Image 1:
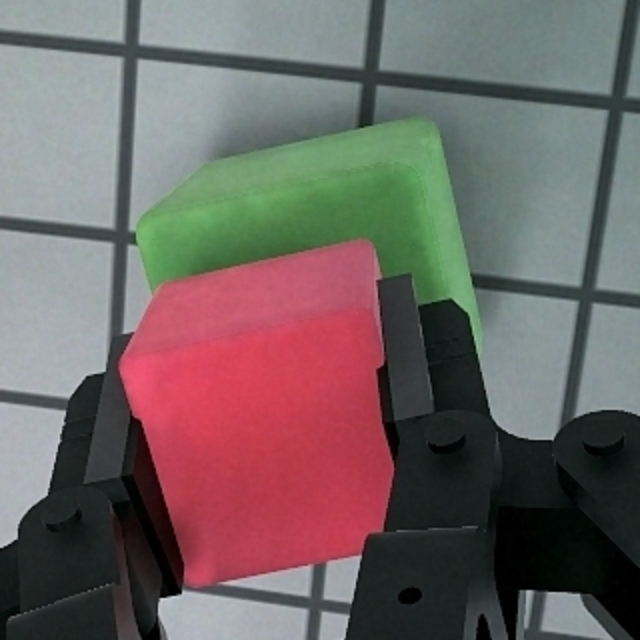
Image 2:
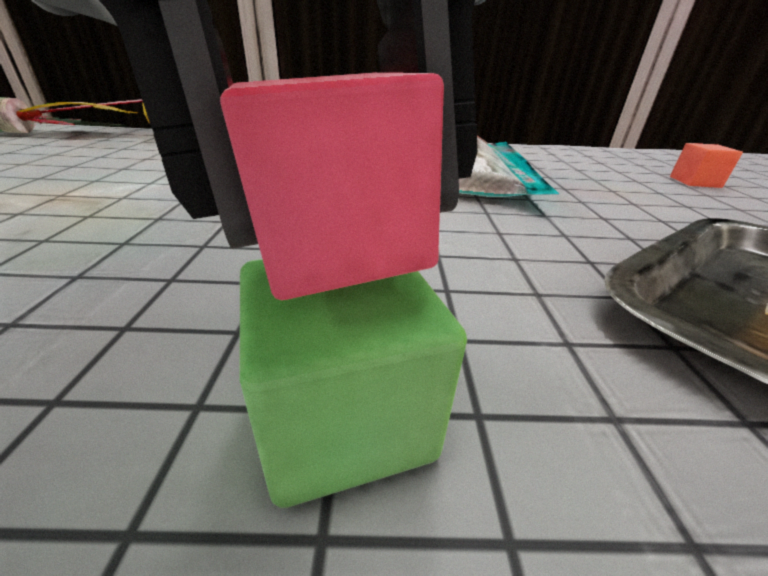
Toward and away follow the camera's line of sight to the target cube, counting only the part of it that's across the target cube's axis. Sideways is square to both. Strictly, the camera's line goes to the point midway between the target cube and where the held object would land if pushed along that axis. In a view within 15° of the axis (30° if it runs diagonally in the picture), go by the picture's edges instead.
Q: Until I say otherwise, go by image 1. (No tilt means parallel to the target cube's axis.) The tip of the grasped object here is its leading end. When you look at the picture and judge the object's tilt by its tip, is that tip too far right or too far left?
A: The tip is too far left.
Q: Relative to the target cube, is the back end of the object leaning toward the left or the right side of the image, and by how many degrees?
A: Toward the right side, 6 degrees
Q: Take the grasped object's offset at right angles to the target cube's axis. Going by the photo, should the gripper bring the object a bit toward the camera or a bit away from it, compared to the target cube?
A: A bit toward the camera, 2.6 mm.
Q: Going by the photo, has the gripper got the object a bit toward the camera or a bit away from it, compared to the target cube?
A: A bit away from the camera, 2.6 mm.
